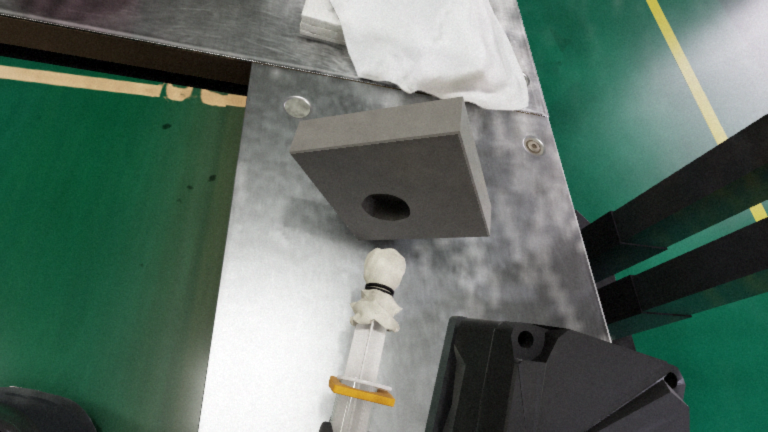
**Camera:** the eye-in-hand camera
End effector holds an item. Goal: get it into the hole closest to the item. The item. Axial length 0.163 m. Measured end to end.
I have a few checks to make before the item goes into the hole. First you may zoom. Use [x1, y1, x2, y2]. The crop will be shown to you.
[270, 120, 550, 400]
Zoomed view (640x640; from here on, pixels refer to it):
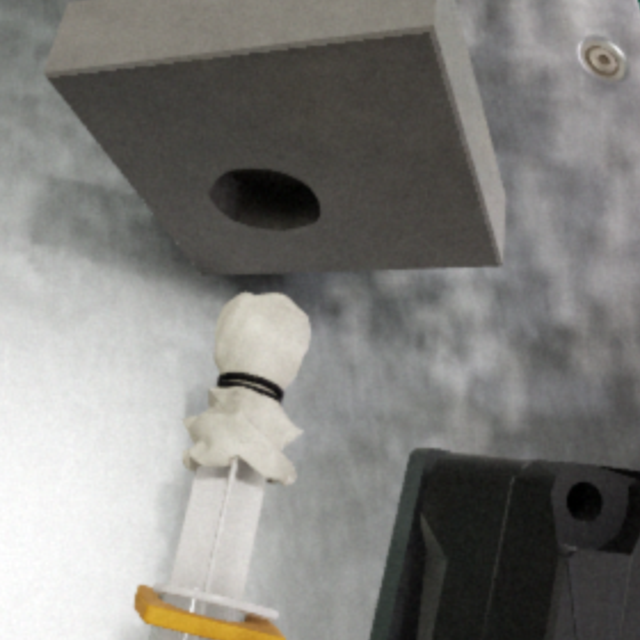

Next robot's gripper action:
Swing the item's back end 2.4° right and 7.0° towards the camera, pivoting on its leading end. Shift the item 5.2 mm left. Then push it straight in.

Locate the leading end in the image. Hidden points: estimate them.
(272,299)

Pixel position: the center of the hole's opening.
(265,201)

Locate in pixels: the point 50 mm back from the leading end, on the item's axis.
(217,545)

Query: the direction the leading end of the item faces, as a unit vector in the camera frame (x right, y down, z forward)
[0.21, -0.89, 0.40]

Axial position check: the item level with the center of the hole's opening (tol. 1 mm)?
no

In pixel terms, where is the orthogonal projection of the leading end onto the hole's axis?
(247,295)

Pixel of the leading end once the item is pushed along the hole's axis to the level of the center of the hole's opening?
(288,205)
